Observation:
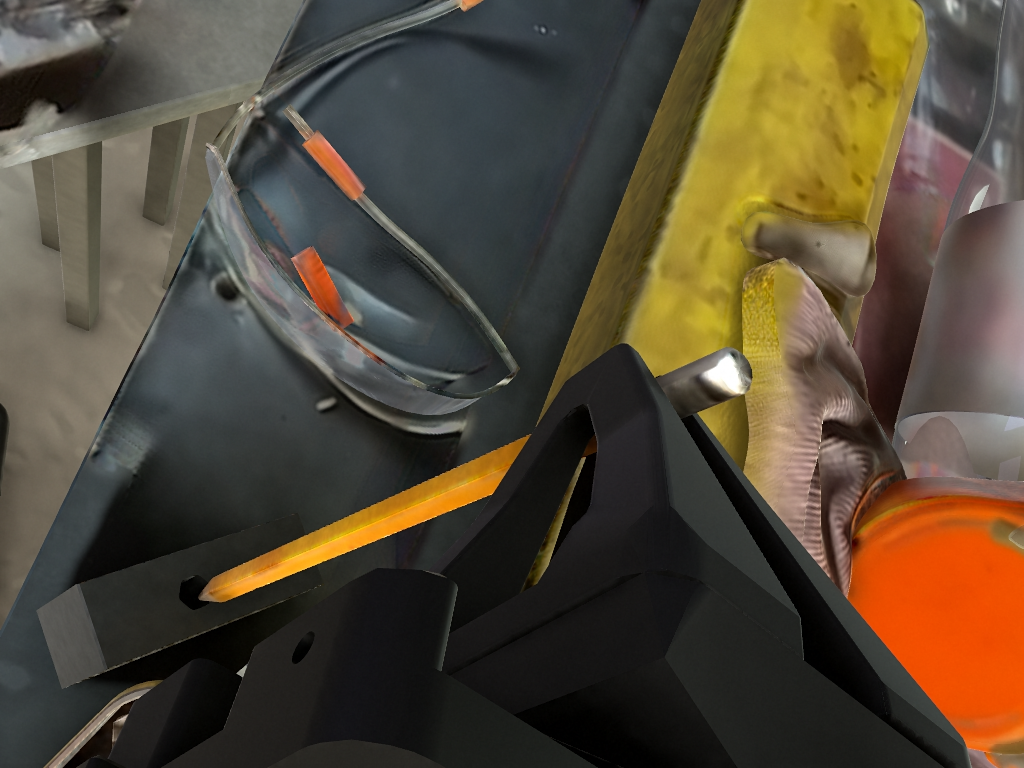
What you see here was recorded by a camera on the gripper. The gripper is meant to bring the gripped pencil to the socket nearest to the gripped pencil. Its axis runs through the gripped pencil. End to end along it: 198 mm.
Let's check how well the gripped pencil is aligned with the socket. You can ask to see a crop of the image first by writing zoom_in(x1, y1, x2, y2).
zoom_in(150, 540, 250, 640)
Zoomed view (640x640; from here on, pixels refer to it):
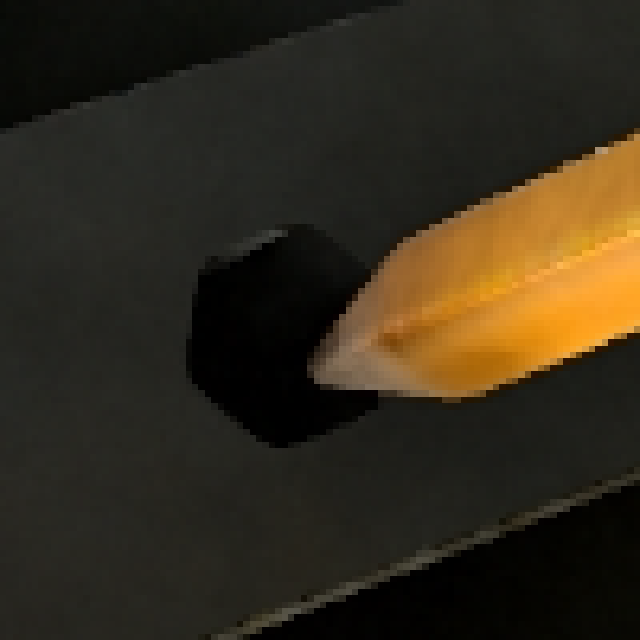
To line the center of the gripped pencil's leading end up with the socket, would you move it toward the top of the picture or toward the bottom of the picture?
up
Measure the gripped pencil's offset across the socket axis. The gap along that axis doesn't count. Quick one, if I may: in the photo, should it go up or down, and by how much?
Up, 2 mm
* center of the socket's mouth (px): (291, 334)
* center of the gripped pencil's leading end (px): (314, 371)
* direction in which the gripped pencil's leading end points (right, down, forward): [-0.62, 0.32, 0.71]
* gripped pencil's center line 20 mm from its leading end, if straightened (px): (500, 280)
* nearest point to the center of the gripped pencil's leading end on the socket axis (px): (306, 327)
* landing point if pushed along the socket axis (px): (298, 379)
